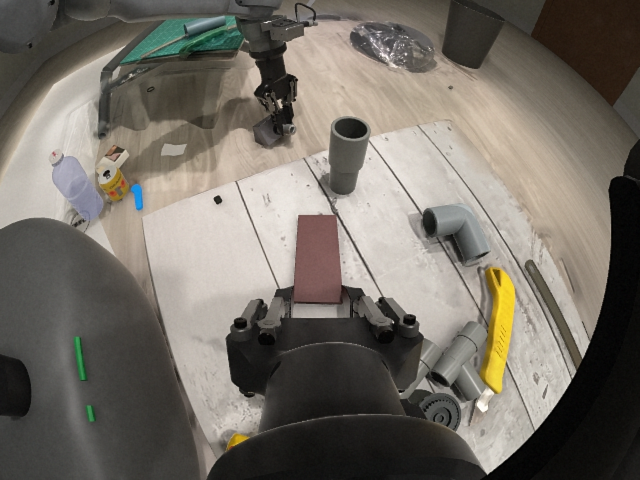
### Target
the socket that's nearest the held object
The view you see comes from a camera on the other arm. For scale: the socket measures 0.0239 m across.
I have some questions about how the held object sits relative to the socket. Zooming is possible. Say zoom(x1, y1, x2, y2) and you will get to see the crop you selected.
zoom(230, 90, 330, 190)
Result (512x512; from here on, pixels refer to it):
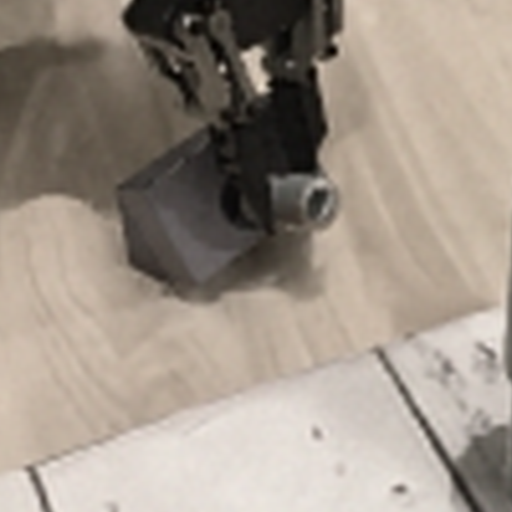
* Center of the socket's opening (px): [248, 199]
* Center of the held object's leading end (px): [258, 199]
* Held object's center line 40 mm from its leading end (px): [317, 204]
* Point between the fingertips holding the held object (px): [288, 219]
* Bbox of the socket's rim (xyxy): [223, 172, 272, 226]
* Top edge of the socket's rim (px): [252, 172]
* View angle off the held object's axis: 38°
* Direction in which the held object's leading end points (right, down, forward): [-0.72, -0.34, 0.61]

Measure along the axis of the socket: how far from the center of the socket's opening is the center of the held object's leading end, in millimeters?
Hard to tell at this size: probably 0 to 51 mm. A closer look would help.
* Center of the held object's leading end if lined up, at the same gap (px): [251, 199]
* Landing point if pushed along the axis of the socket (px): [255, 199]

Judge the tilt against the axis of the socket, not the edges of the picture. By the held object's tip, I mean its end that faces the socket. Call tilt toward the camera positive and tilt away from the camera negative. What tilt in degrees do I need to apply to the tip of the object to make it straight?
-11°

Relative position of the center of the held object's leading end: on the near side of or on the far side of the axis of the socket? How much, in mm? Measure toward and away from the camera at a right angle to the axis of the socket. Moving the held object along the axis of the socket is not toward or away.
Hard to tell from this view: probably between 1 mm to the far side and 12 mm to the far side. I'd look again from closer, or from another side.

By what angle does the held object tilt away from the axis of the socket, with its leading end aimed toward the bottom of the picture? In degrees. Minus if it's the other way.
2
